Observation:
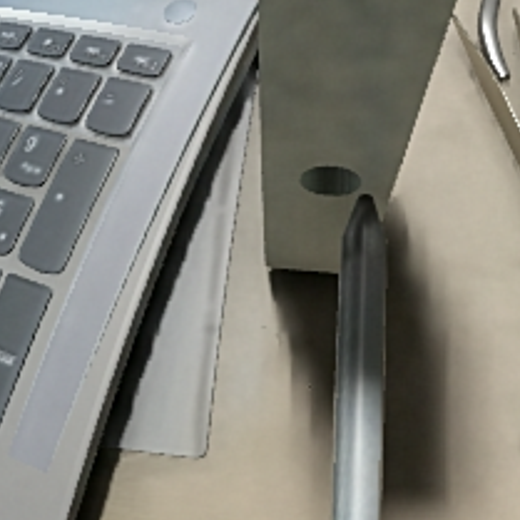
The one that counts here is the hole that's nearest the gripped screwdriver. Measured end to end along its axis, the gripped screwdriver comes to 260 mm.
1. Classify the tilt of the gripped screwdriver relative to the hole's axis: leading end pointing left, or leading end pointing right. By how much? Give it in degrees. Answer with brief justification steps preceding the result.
Leading end at (365, 193)
50 mm back along its center line: (356, 485)
If it were straight, that would be at (352, 485)
The difference has a component of 3.2 px right
At about 6.53 px/mm, that's 3.2 / 6.53 = 0.5 mm
Its back end leans asin(0.5 / 50) = 1° that way, so its leading end points left
Answer: 1 degree left

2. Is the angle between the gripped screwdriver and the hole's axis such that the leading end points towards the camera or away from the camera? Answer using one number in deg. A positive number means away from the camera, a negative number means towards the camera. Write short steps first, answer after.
If it were straight, the gripped screwdriver would be seen about 62° from end-on
It's seen about 62° from end-on
Its back end leans 62 - 62 = 0°
Answer: 0

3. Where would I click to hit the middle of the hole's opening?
(330, 181)

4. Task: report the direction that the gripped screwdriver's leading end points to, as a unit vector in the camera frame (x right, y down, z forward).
[0.03, -0.92, 0.39]

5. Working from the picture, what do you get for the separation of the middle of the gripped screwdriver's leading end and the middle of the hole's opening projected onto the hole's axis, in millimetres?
0.8

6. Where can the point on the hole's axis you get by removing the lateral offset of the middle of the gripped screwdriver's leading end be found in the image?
(330, 185)

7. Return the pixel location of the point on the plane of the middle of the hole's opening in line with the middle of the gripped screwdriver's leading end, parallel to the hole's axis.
(365, 189)

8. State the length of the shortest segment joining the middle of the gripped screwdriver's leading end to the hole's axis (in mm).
6.6
